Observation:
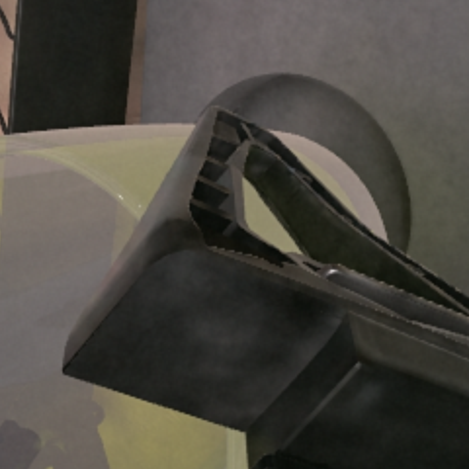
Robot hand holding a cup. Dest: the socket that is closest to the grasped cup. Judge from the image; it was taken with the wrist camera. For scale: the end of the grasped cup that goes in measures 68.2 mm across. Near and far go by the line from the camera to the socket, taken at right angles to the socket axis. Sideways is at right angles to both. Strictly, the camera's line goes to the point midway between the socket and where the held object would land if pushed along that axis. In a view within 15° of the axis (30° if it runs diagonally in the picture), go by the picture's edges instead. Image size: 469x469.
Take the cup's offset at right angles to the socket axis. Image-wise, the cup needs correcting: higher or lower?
Higher
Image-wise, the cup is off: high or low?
Low
